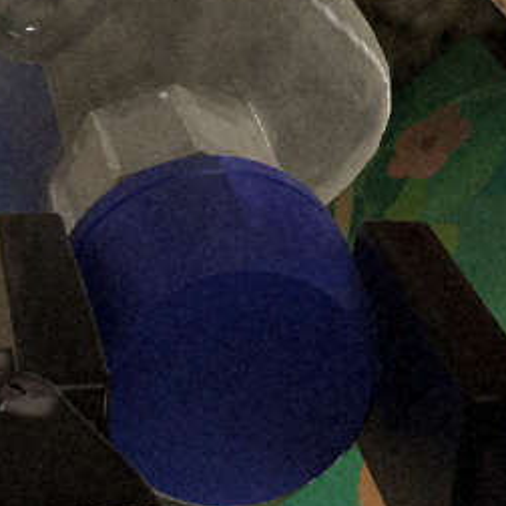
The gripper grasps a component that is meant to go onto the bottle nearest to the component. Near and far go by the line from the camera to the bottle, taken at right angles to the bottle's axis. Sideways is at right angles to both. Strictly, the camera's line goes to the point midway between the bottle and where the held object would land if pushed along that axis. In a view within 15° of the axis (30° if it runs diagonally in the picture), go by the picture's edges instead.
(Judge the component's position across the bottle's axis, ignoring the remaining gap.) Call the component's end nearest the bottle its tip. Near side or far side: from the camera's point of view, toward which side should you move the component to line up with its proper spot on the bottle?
Near side
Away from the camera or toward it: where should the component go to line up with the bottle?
Toward it
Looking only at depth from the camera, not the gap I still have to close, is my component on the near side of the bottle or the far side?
It's on the far side.
